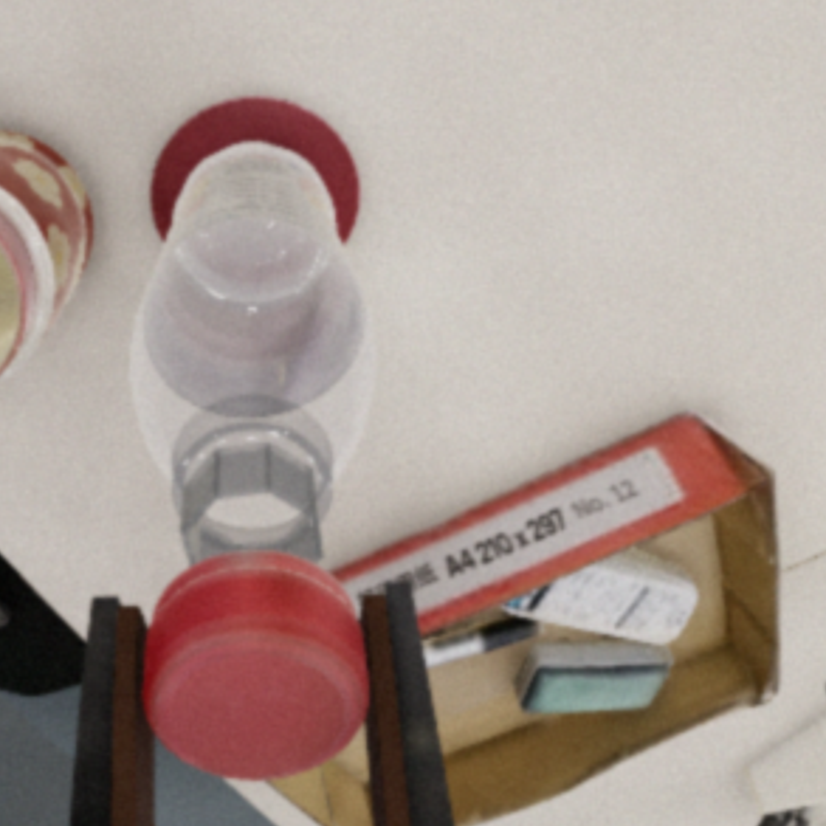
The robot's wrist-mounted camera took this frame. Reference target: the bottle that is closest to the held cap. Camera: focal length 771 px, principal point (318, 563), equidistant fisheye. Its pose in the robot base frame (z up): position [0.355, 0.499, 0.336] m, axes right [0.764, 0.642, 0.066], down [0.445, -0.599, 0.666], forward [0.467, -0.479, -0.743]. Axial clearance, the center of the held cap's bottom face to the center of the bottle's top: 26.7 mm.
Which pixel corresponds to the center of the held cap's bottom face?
(254, 632)
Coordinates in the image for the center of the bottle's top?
(252, 544)
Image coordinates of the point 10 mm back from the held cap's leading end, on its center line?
(255, 678)
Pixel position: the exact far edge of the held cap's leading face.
(255, 705)
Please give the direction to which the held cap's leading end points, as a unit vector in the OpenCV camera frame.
[-0.08, -0.58, 0.81]
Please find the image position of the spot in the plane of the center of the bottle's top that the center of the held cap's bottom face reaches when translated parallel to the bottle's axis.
(253, 523)
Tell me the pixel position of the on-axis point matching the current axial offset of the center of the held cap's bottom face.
(253, 654)
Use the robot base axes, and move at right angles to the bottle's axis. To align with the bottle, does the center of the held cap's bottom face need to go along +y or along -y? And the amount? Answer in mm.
4 mm -y
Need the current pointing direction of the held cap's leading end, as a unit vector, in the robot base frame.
[0.06, -0.09, -0.99]
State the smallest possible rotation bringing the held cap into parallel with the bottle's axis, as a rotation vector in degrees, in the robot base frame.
[5, 4, 0]
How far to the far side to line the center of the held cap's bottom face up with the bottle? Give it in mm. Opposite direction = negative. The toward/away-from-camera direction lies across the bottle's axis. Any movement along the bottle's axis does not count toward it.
5
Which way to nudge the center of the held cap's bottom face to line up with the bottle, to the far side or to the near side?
far side
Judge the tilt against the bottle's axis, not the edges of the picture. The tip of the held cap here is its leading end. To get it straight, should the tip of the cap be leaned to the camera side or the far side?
Lean it 6.3° to the camera side.
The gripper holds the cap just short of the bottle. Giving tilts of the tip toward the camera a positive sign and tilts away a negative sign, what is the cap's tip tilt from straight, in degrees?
-6.3°
